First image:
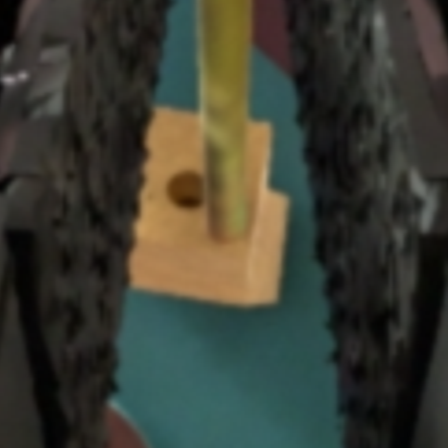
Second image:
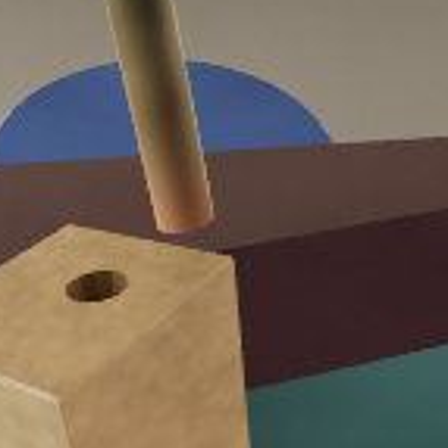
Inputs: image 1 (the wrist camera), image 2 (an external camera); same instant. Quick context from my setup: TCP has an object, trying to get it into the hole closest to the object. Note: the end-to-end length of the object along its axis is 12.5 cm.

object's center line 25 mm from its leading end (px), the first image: (225, 160)
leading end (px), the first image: (225, 227)
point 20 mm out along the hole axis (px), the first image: (185, 146)
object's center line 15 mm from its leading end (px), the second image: (155, 76)
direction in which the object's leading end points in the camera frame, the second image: [0.23, 0.85, 0.48]
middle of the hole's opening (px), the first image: (188, 189)
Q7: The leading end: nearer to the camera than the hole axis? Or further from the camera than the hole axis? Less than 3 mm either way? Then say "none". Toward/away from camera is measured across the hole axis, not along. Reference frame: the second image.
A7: none
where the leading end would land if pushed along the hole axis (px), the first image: (225, 237)
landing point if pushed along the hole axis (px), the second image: (191, 268)
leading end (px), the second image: (186, 221)
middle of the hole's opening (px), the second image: (96, 285)
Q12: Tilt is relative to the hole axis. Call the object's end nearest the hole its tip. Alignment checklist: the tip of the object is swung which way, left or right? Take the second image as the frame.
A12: right
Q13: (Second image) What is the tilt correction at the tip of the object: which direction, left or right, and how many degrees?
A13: Left, 5°
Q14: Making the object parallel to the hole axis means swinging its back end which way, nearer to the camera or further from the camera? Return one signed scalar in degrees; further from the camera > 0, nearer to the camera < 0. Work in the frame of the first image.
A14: -5
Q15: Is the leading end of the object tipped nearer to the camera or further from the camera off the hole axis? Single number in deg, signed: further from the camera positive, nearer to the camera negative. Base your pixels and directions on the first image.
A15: -5
